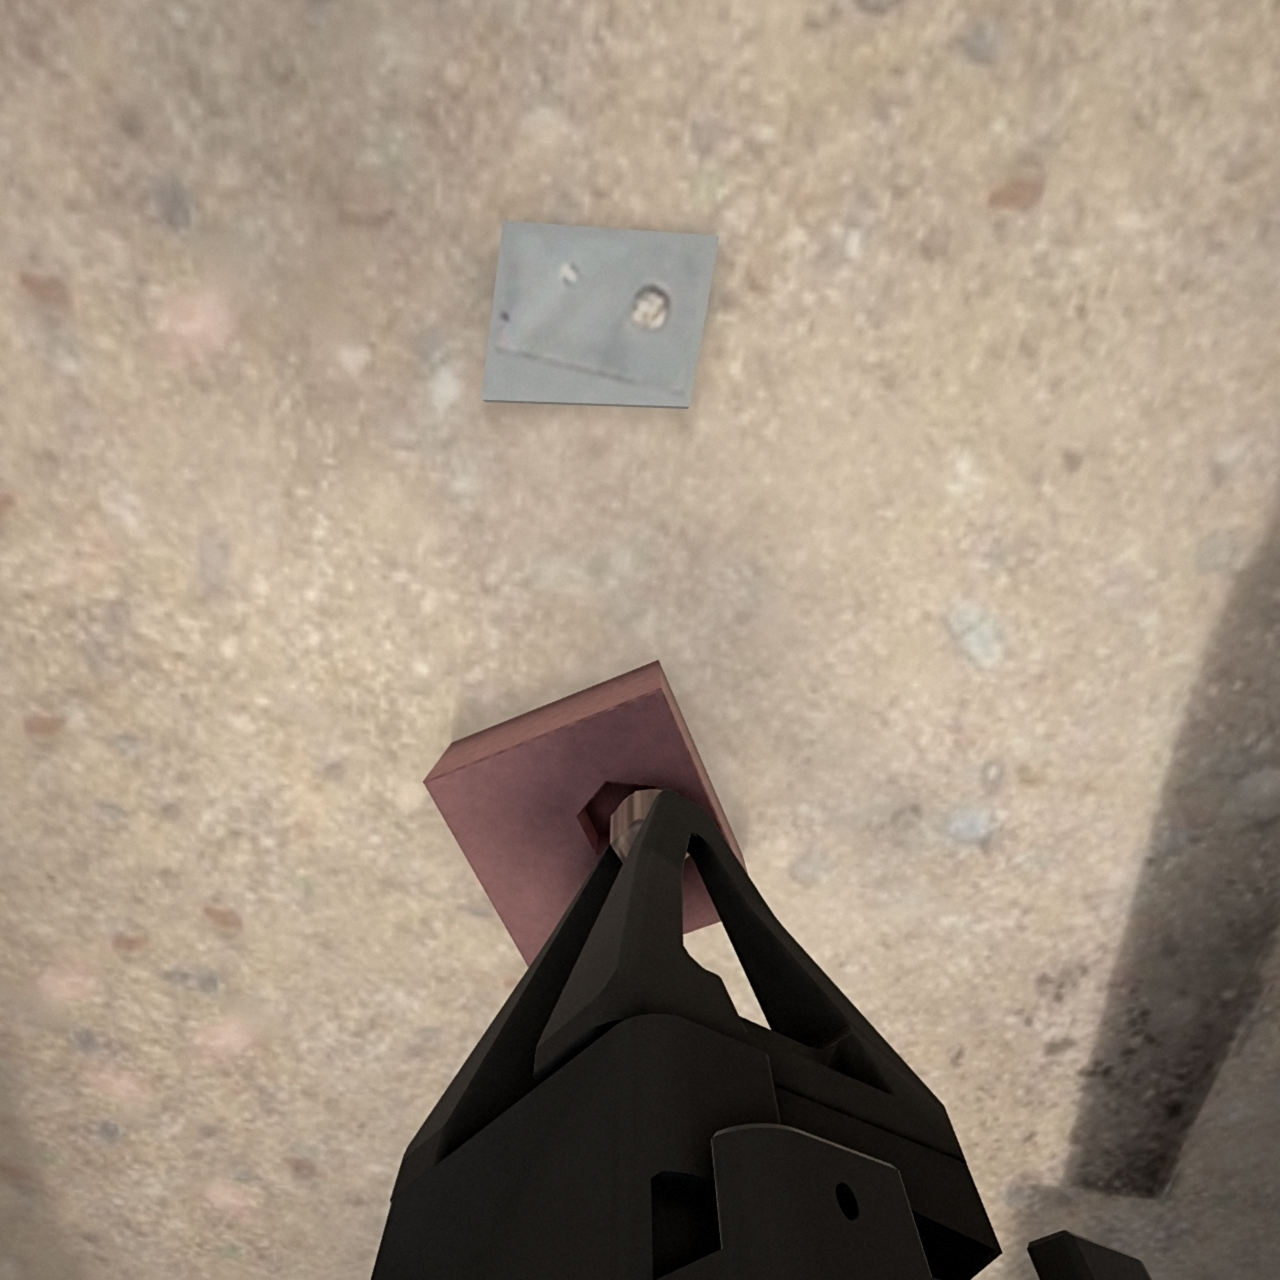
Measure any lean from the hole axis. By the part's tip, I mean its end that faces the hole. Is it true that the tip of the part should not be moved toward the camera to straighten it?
Yes

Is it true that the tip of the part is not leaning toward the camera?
No

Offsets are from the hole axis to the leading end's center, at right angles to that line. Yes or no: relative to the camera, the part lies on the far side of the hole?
No

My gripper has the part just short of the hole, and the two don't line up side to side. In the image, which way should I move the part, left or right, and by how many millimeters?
Left, 7.3 mm

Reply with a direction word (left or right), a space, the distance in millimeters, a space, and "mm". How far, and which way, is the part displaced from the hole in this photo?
right 7.3 mm

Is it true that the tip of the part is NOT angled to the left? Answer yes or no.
no

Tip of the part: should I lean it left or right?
Right.

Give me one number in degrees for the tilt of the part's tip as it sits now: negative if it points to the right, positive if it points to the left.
+2°
